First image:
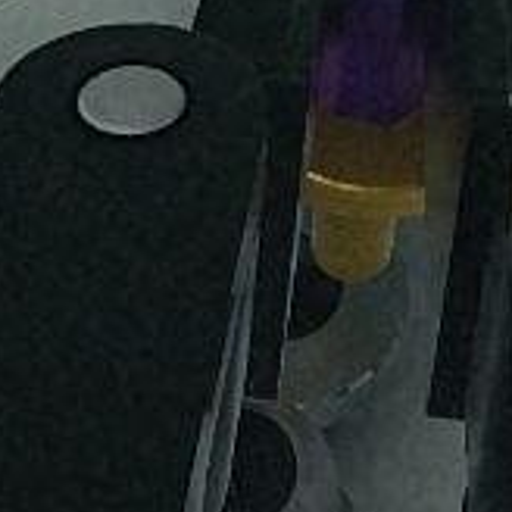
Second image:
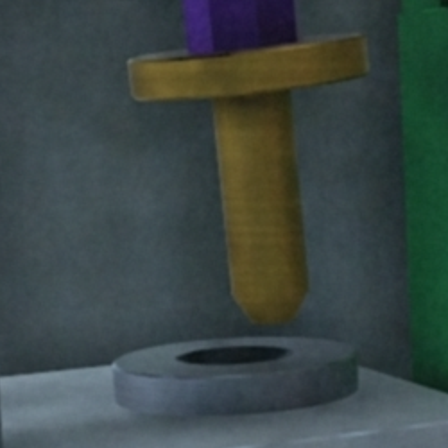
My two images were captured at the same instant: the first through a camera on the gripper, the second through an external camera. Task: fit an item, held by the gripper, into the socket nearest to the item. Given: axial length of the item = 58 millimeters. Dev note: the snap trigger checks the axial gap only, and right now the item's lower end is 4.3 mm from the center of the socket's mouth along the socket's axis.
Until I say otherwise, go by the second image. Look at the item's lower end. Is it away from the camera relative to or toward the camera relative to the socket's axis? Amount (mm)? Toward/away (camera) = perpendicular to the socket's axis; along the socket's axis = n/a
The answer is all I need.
5.0 mm toward
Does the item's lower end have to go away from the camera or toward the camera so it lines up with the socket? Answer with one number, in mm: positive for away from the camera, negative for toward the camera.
5.0
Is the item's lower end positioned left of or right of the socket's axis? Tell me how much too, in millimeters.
4.3 mm right
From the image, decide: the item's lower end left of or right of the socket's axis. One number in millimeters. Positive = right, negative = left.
4.3
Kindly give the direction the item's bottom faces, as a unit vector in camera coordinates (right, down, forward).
[0.11, 0.98, 0.18]
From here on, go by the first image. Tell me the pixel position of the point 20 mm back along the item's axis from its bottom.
[365, 130]
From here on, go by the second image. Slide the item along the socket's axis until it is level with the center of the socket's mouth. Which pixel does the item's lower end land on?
[275, 360]
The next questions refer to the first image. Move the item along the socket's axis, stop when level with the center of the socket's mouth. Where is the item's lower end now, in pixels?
[346, 289]
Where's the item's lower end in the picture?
[349, 261]
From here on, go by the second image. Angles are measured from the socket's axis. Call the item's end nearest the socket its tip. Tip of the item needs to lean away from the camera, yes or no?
No
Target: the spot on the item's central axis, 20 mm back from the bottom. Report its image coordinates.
[254, 125]
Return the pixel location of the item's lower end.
[273, 319]
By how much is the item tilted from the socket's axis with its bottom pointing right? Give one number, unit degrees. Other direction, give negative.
2.8
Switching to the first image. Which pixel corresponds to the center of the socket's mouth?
[282, 283]
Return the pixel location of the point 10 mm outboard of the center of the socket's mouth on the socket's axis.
[286, 215]
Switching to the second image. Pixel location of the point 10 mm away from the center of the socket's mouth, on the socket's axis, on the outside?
[229, 261]
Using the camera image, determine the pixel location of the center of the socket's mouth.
[234, 355]
